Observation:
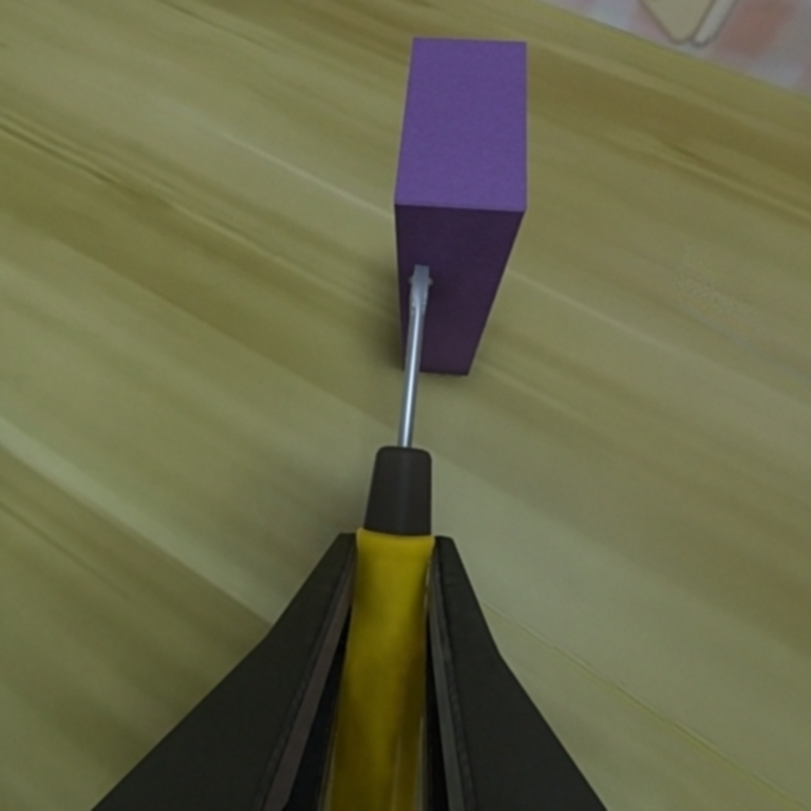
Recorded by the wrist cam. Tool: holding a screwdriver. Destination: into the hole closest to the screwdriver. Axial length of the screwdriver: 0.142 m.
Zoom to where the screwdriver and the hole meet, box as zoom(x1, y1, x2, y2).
zoom(330, 200, 520, 390)
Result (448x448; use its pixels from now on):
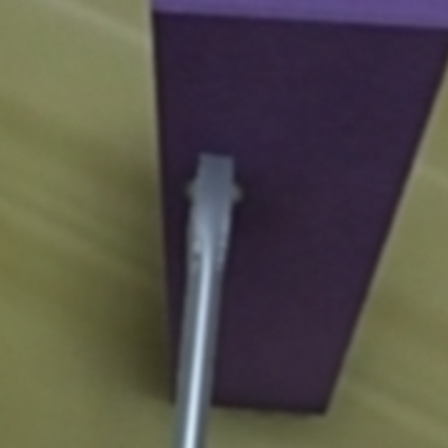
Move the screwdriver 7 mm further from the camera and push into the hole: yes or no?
No. Tilt the screwdriver's rear end 8° nearer to the camera, pivoting on its leading end. Then make that move, and guide it straight in.
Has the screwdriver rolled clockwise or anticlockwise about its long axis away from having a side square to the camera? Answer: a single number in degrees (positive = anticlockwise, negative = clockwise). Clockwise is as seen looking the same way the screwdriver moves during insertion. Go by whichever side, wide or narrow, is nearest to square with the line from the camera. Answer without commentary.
-7
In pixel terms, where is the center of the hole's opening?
[213, 191]
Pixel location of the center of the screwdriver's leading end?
[216, 157]
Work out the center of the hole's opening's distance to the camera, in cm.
11.4 cm
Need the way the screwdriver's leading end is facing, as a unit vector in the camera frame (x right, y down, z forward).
[0.10, -0.98, 0.16]
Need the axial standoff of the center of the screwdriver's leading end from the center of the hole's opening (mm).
1 mm
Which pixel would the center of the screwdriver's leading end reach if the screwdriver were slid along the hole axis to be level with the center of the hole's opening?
[217, 152]
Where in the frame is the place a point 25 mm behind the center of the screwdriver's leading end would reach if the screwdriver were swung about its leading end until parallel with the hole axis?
[197, 372]
